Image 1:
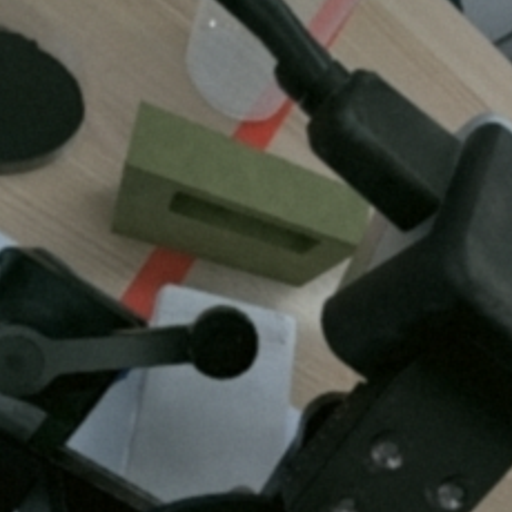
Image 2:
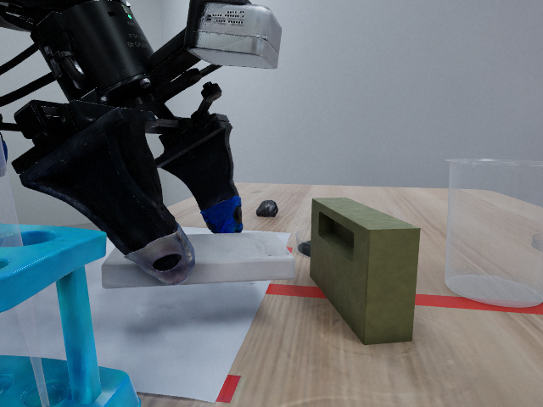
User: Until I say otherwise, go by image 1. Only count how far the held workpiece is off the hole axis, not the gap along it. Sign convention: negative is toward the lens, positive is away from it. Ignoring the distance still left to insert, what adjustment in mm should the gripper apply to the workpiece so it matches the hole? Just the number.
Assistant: -11
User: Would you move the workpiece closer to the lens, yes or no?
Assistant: Yes
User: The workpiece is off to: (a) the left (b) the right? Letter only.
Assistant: a
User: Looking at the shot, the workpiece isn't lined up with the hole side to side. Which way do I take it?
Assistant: Right
